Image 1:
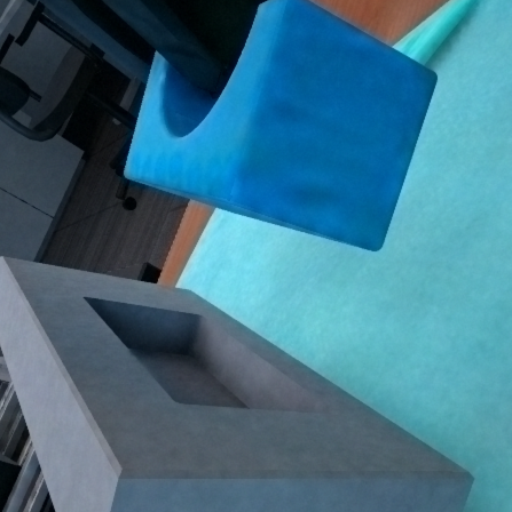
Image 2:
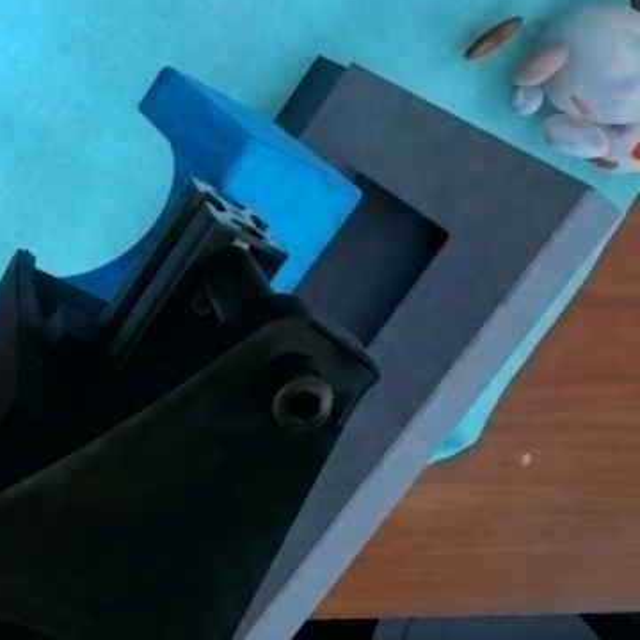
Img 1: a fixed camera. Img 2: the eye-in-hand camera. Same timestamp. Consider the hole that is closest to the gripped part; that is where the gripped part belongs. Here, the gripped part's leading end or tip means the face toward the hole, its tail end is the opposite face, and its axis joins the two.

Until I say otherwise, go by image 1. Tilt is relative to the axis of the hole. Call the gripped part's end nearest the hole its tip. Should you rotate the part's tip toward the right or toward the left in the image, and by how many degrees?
Toward the right, 2.2°
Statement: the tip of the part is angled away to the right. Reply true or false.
false
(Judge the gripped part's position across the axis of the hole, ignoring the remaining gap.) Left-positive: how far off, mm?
-0.6 mm
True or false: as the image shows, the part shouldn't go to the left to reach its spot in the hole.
False
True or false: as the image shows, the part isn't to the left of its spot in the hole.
True
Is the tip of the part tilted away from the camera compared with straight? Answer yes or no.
no
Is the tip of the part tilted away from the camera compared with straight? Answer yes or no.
no
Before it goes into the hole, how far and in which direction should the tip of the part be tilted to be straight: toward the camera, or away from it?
2.0° away from the camera
